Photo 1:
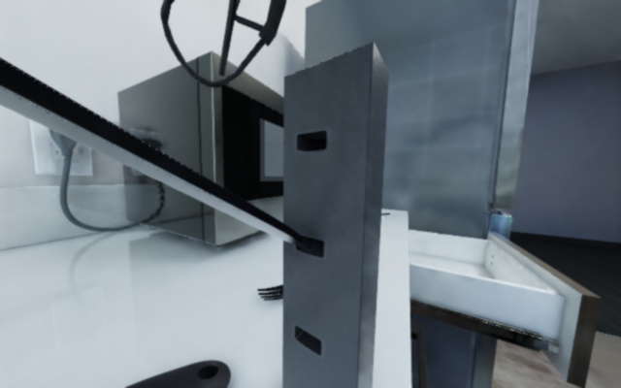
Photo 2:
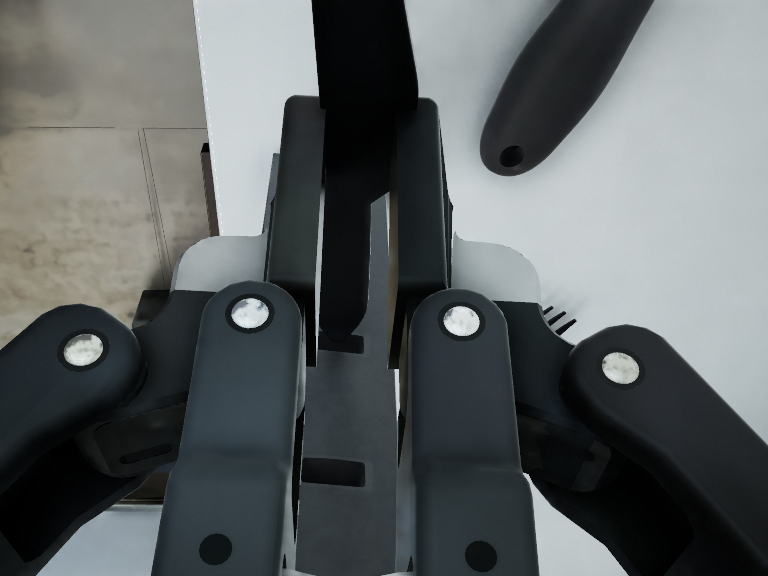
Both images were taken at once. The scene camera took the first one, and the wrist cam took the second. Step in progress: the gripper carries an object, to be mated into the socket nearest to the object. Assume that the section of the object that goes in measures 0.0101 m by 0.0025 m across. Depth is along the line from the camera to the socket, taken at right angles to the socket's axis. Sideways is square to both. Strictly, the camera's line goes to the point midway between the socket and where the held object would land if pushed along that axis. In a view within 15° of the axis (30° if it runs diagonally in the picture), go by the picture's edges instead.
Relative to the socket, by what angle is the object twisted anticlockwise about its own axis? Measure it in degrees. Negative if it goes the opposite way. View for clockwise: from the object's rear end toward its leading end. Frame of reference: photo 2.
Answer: 3

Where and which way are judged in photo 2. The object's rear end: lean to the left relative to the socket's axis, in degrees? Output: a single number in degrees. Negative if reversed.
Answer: 2

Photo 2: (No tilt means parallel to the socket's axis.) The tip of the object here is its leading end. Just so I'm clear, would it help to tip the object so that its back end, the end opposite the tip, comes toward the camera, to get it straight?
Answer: No

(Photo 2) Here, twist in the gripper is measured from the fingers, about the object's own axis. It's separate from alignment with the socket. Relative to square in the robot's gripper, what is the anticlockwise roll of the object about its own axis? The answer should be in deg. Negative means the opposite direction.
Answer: 2

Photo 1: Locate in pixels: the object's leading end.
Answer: [307, 246]

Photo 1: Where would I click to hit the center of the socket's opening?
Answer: [309, 245]

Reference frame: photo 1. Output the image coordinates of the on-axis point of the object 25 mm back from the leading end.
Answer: [275, 229]

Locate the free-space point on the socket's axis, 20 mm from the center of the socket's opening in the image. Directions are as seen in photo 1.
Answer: [276, 261]

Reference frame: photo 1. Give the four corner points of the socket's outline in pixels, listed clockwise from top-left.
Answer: [296, 234], [324, 241], [323, 258], [295, 250]

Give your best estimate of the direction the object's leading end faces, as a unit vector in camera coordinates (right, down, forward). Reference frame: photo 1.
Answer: [0.41, 0.45, 0.79]

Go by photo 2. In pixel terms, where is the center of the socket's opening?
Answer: [336, 341]

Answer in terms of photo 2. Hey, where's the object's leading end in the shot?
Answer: [336, 338]

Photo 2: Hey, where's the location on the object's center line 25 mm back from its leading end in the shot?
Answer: [338, 309]

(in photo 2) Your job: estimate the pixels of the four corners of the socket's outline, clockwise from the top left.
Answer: [309, 329], [363, 335], [364, 354], [308, 348]

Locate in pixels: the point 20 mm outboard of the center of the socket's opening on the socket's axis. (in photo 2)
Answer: [346, 286]

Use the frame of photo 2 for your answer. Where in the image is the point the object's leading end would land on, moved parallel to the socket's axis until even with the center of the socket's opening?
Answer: [336, 342]

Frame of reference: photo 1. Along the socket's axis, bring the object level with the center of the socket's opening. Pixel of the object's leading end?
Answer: [309, 245]
